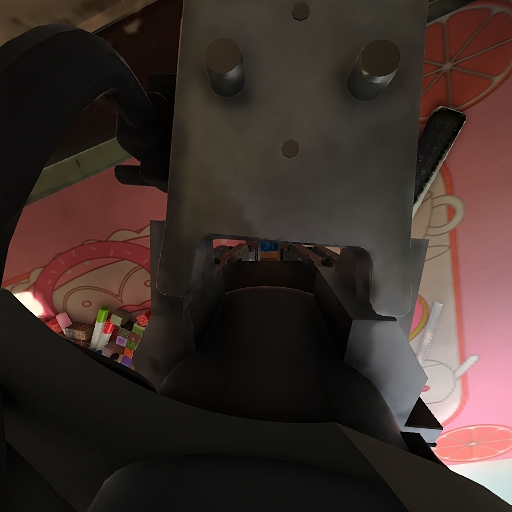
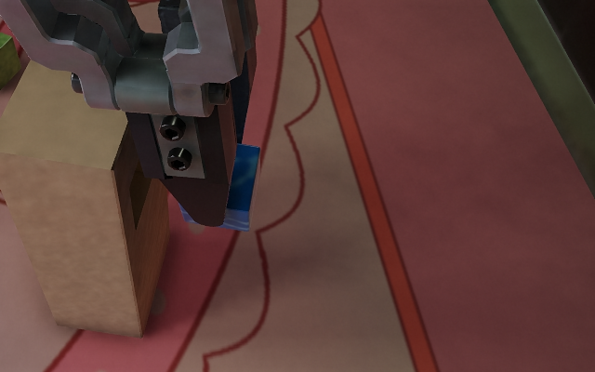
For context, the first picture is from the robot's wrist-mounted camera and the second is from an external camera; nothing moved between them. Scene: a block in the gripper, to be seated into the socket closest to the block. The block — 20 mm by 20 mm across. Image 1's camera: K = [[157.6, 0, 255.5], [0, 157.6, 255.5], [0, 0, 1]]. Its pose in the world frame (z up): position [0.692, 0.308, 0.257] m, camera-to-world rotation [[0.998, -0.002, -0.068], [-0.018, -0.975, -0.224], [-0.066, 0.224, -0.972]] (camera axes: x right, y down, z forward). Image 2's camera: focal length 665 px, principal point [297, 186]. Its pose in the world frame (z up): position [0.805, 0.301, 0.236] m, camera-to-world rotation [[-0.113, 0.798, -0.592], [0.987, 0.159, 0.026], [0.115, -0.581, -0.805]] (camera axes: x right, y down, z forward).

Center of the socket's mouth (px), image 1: [267, 260]
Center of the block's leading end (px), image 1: [268, 249]
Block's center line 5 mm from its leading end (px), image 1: [268, 245]
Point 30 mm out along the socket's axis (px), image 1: [267, 235]
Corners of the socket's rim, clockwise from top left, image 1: [259, 258], [276, 258], [277, 262], [258, 262]
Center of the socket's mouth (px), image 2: [142, 180]
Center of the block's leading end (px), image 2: [187, 180]
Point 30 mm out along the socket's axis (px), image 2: [242, 196]
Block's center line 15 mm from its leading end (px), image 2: [238, 187]
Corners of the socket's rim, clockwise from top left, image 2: [149, 127], [153, 173], [135, 231], [129, 188]
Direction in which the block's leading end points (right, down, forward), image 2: [-0.99, -0.15, -0.01]
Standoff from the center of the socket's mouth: 14 mm
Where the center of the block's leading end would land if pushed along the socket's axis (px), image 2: [140, 172]
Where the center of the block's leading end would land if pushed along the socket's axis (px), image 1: [268, 261]
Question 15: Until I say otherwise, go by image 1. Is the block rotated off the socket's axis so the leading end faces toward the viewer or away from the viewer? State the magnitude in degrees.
1 degree away
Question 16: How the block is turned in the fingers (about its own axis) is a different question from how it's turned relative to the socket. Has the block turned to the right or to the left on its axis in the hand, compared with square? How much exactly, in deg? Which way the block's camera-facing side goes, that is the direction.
17 degrees right
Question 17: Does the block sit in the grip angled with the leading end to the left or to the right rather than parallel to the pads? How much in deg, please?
Hard to tell from this view: somewhere between 16 degrees left and 17 degrees right. A closer look or another angle would help.
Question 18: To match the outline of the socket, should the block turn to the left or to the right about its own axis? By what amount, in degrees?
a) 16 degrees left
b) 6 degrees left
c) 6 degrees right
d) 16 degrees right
a
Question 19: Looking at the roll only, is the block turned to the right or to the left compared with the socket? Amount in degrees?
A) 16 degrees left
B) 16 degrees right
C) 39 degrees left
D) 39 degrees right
B
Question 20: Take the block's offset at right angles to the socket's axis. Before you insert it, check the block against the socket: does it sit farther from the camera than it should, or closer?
Closer
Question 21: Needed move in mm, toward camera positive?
-4 mm
